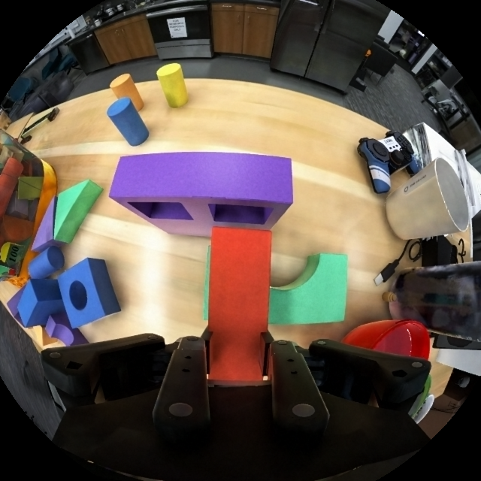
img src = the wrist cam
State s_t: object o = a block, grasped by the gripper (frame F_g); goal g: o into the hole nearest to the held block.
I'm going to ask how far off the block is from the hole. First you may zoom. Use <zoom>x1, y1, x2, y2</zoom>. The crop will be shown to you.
<zoom>80, 200, 320, 440</zoom>
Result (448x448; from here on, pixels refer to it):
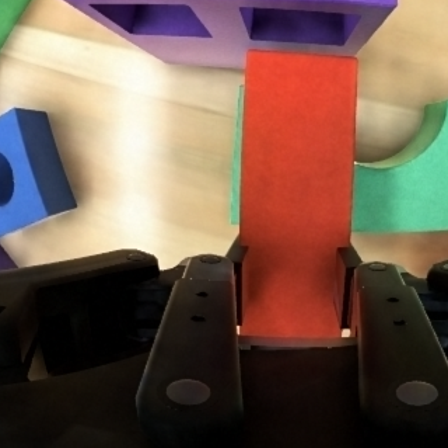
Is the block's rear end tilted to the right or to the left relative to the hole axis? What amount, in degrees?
right, 1 degree
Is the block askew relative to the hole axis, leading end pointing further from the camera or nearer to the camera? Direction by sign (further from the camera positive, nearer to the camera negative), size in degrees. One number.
-1
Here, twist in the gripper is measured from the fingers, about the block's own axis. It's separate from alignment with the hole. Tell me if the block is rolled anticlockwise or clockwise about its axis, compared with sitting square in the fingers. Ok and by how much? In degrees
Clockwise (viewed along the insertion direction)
clockwise, 6 degrees
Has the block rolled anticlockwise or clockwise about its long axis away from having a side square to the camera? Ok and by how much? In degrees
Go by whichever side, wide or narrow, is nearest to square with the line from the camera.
clockwise, 7 degrees
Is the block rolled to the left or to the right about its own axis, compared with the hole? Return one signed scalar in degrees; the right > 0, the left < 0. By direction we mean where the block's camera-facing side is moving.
6
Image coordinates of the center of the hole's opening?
(298, 28)
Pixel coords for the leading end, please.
(296, 62)
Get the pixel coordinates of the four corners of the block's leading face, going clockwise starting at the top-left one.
(245, 47), (359, 56), (333, 72), (247, 66)
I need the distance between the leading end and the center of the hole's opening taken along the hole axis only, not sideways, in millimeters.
11.8 mm
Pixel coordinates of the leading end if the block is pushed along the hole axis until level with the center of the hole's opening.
(298, 31)
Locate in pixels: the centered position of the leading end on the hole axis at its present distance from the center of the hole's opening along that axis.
(296, 60)
